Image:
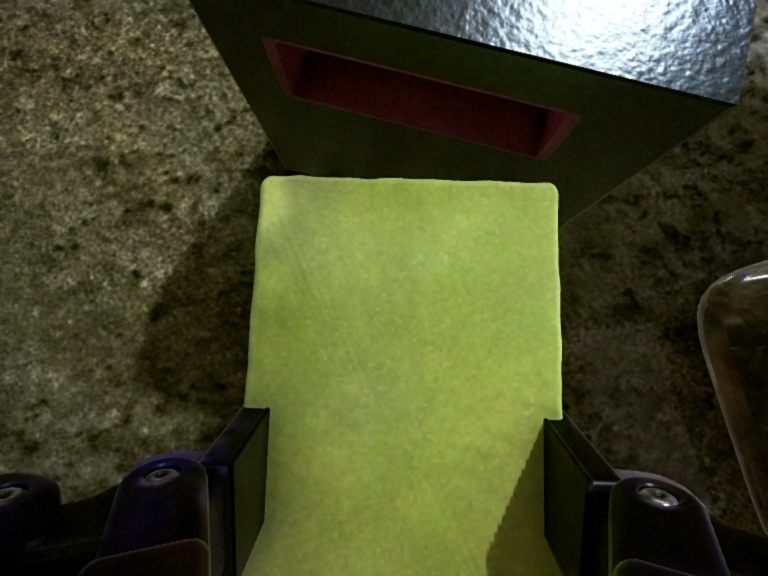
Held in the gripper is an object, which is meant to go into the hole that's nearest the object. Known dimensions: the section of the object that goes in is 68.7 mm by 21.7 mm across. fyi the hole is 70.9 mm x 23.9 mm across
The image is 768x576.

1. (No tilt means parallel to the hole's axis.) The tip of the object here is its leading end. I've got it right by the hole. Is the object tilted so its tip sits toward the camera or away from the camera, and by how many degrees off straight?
Tip away from the camera, 2.0°
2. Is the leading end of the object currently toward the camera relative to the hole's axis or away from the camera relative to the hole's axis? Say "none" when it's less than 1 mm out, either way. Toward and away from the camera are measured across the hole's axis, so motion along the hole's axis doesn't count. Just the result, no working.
none
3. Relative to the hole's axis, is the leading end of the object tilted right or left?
Left
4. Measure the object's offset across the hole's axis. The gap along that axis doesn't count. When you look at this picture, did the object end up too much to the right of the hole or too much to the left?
right
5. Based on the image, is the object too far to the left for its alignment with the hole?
No
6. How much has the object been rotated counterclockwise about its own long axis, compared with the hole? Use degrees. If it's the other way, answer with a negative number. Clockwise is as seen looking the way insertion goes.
1.1
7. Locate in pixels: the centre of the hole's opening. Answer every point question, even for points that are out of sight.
(416, 104)
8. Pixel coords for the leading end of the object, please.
(407, 192)
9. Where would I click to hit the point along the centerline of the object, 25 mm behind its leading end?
(404, 291)
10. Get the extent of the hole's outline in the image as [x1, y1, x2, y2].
[272, 40, 570, 157]
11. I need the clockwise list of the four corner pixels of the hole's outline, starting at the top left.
(272, 40), (570, 114), (536, 157), (293, 95)
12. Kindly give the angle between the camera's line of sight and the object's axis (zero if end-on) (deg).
69.8
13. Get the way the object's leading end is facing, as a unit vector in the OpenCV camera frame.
[0.04, -0.99, 0.15]
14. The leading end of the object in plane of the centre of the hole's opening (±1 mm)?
No
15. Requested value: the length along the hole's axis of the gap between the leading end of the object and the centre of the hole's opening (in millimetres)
23.1
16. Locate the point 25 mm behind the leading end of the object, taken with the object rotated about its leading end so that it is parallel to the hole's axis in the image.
(381, 287)
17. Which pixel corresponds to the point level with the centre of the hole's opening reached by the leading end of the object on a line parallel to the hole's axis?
(430, 107)
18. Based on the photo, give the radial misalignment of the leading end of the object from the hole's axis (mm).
3.8
